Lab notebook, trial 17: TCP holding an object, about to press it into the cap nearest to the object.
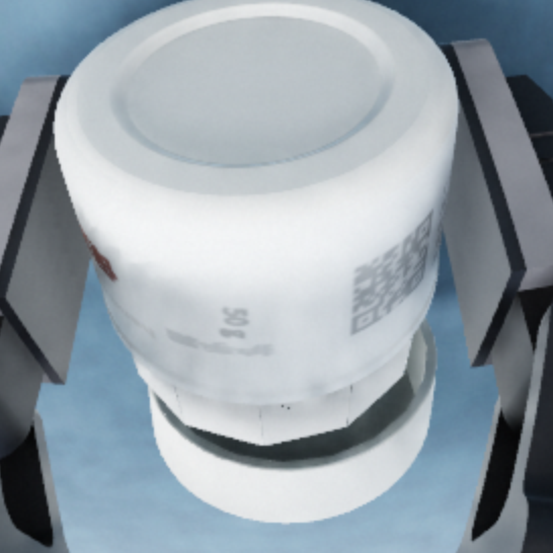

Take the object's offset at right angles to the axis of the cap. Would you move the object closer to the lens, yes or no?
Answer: No
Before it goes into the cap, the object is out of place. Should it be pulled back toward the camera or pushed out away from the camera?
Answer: Pushed out
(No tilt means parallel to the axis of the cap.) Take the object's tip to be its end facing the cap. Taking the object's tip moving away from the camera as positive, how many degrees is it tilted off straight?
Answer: 8°
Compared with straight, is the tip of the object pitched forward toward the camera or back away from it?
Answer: The tip is pitched back away from the camera.
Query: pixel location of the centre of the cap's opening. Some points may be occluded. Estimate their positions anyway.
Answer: [291, 351]
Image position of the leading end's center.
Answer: [273, 318]
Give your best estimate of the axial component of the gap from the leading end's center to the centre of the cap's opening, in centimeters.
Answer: 1.3 cm
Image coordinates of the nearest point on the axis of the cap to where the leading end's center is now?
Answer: [291, 301]
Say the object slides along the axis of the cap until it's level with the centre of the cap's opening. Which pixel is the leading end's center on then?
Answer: [275, 367]
